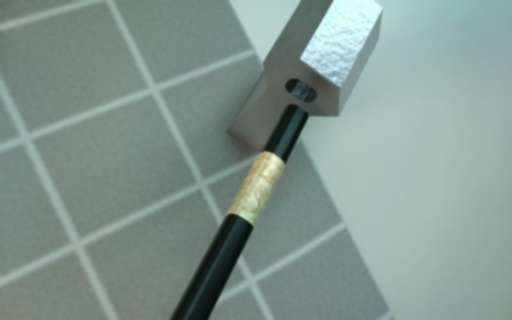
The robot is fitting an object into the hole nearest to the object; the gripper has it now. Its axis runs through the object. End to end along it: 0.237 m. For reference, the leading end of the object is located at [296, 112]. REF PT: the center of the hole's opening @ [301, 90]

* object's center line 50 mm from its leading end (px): [220, 259]
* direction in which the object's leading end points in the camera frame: [0.40, -0.74, 0.53]
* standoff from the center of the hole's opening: 6.0 mm
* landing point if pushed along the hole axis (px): [305, 96]
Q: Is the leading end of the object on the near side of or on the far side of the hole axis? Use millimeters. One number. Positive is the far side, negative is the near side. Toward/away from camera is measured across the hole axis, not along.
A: 1.5
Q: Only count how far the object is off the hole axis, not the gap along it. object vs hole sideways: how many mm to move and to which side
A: 2.0 mm, left
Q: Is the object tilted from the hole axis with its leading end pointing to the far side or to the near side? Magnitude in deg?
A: far side, 10.2 degrees
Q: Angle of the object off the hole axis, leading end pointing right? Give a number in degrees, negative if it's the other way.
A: -1.1
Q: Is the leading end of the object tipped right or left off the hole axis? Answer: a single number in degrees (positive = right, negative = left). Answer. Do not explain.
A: -1.1
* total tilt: 10.2 degrees
